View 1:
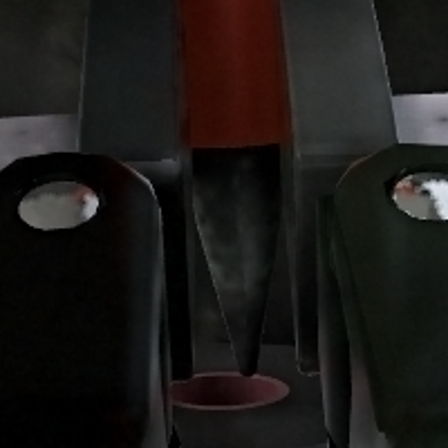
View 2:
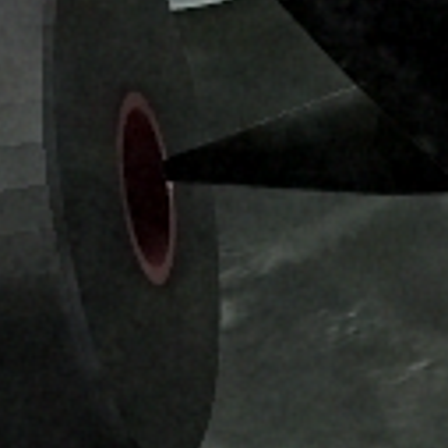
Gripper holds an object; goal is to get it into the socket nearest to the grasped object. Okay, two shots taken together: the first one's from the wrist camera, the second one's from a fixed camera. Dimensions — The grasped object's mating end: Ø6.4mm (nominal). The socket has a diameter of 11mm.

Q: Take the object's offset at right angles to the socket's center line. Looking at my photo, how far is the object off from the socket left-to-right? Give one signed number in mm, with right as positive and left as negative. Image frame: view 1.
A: +2.6 mm
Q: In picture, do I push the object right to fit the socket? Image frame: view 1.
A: No
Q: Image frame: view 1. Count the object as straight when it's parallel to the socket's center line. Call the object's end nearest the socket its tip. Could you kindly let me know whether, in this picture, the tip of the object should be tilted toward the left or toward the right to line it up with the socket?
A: The tip should be tilted toward the left.
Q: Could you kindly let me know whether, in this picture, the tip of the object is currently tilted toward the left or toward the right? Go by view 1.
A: The tip is tilted toward the right.
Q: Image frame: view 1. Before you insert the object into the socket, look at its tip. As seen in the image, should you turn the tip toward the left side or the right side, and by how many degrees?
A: The left side, 3 degrees
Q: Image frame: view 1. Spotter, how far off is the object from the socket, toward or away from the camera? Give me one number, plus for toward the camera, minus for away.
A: +2.3 mm
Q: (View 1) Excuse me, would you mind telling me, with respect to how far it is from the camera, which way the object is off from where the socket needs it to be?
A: Too near the camera
